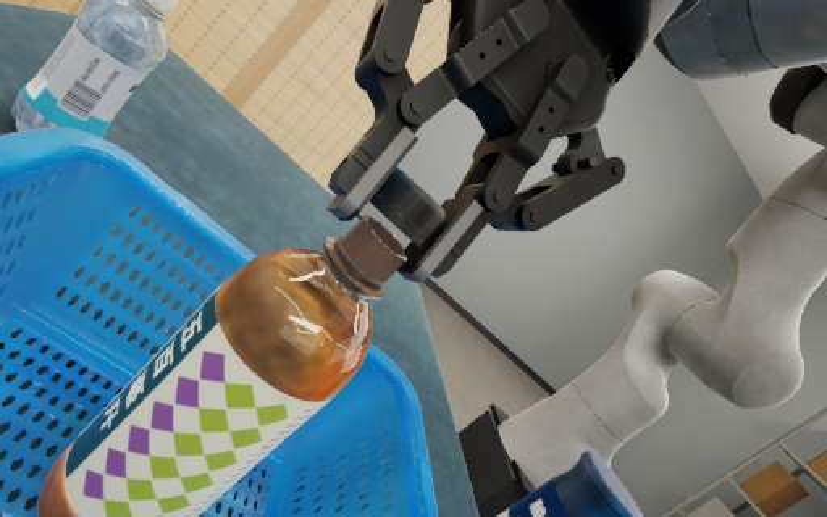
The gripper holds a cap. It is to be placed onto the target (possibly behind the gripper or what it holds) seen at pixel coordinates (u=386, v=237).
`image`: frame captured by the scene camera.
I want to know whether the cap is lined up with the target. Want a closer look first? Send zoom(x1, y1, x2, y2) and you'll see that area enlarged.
zoom(310, 150, 480, 320)
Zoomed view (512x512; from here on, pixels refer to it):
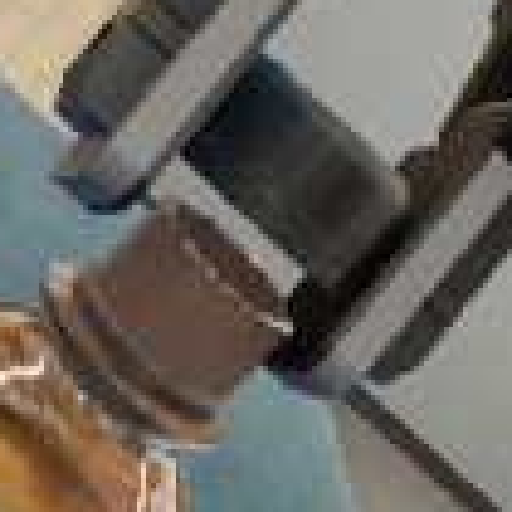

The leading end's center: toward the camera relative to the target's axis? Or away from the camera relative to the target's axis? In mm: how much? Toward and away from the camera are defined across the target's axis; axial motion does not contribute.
Can't tell exactly from this view: probably between 8.0 mm toward and 5.0 mm away. I'd look again from closer, or from another side.

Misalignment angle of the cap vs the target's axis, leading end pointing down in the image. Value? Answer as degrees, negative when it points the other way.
+3

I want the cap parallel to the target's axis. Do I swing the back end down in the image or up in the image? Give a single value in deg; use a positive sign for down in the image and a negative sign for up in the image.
+3

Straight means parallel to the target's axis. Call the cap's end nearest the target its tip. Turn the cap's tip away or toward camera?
away

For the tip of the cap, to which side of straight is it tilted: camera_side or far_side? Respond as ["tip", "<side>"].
["tip", "camera_side"]

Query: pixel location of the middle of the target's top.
(231, 262)

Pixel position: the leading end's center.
(243, 214)

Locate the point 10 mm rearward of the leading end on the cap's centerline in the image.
(296, 156)

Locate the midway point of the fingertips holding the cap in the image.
(224, 245)

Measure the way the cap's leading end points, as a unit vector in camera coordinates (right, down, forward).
[-0.68, 0.74, 0.02]

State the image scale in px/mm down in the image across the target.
7.8

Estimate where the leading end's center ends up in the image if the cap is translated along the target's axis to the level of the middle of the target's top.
(211, 245)
